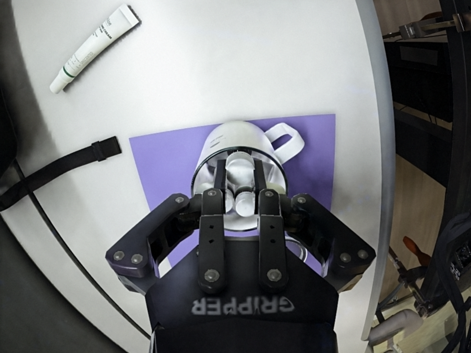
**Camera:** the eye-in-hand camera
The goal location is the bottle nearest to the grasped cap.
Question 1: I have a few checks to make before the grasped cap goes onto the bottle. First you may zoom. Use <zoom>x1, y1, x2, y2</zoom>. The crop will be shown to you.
<zoom>190, 100, 290, 200</zoom>
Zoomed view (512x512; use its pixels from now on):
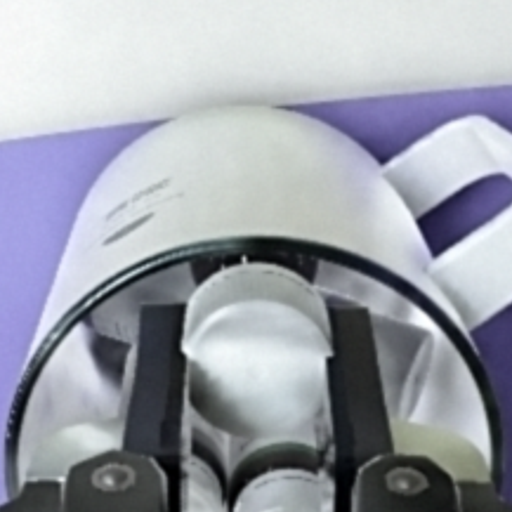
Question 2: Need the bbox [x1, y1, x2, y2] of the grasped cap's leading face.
[181, 262, 330, 399]
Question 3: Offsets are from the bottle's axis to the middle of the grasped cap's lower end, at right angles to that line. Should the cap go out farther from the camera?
Yes
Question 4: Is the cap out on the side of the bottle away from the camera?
No
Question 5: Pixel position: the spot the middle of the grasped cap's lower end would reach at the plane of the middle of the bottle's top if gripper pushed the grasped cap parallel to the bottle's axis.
(250, 252)
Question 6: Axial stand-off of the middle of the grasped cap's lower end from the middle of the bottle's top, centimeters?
3.6 cm
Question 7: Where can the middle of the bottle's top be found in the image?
(256, 276)
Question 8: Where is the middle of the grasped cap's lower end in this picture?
(255, 332)
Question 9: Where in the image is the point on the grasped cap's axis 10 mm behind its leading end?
(257, 361)
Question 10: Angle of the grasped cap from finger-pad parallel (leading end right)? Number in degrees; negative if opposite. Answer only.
0
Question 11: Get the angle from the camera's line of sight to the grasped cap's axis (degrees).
24 degrees
